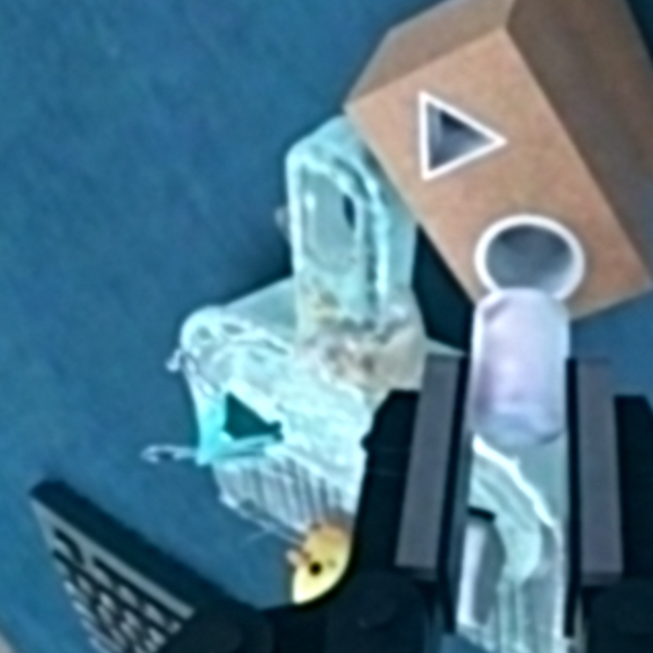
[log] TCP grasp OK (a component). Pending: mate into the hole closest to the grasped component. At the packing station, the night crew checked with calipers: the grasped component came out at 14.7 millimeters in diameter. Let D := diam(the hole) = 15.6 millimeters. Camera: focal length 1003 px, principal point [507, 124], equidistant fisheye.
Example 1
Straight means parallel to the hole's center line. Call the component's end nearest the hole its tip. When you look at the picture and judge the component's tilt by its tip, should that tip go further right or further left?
The tip should go further right.
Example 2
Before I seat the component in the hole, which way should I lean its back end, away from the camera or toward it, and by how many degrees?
Toward the camera, by 21.9 degrees.
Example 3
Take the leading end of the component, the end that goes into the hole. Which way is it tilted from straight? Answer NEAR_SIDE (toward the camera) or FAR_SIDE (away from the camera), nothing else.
NEAR_SIDE
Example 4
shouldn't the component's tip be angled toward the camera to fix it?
no
